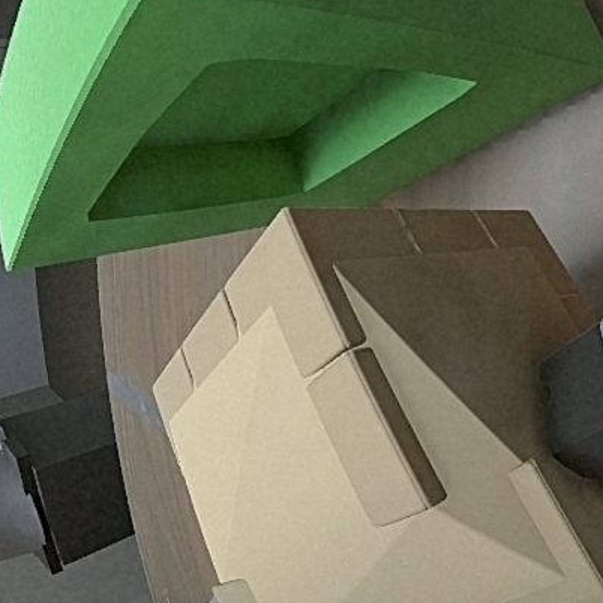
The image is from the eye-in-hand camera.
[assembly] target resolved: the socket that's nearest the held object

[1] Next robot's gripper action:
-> Swing the held object's rear end 5° left and 18° to the far side, pivoting on its leading end. Roll it 2° counterclockwise, as seen from its rear end. Move the held object 2.4 mm left. Then push it straight in.
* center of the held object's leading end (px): (338, 300)
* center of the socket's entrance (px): (274, 150)
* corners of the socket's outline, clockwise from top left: (204, 55), (487, 79), (306, 193), (79, 225)
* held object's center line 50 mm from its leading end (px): (473, 562)
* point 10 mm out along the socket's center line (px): (290, 201)
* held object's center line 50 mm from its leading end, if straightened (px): (437, 549)
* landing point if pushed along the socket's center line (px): (286, 146)
